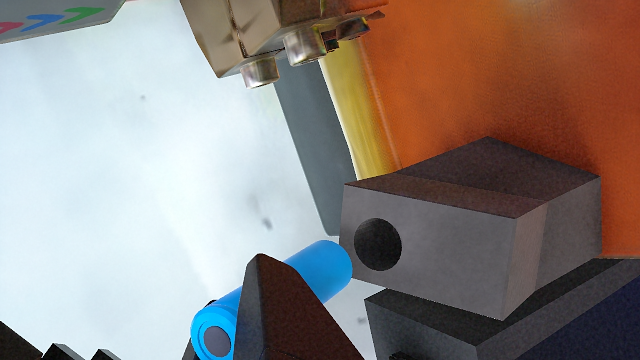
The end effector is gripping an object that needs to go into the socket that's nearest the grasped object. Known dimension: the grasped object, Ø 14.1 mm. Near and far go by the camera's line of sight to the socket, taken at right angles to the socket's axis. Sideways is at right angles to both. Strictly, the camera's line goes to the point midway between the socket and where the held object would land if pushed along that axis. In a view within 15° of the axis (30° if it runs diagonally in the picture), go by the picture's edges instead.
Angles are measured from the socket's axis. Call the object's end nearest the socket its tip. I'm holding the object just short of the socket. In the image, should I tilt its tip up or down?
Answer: Down
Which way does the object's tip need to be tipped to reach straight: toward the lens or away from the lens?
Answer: Toward the lens, by 2.4°.
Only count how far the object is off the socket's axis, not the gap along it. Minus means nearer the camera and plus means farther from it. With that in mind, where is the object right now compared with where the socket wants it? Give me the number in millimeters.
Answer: +1 mm
